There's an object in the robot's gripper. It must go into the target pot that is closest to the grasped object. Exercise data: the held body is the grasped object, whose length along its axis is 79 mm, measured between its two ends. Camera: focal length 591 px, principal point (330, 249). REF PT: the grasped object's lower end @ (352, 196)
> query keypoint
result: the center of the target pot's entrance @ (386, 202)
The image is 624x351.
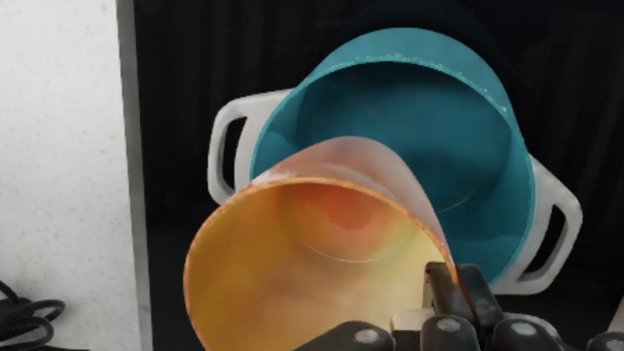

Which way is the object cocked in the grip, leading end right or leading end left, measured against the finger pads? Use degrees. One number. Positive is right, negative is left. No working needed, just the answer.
7

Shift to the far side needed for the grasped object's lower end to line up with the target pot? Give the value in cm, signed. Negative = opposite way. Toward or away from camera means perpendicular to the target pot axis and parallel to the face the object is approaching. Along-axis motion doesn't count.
0.1

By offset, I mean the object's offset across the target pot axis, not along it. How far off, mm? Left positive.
13 mm

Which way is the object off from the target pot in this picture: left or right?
left

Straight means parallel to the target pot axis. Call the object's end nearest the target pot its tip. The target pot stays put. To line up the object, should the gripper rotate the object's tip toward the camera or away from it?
Rotate the tip 2° toward the camera.

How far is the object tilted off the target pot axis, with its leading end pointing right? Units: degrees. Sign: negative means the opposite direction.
-1

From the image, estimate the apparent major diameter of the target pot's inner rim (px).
278 px

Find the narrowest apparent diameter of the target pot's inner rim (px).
251 px

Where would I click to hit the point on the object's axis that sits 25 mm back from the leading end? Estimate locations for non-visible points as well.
(344, 224)

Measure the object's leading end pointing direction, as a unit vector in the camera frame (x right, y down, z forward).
[0.16, -0.48, 0.86]

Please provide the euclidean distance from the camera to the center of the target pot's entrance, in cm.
23.9 cm

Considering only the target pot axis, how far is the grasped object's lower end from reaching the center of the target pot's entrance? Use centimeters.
0.4 cm

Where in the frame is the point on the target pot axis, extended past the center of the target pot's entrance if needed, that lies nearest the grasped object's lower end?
(385, 207)

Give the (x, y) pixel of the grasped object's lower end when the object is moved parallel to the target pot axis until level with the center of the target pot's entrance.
(354, 192)
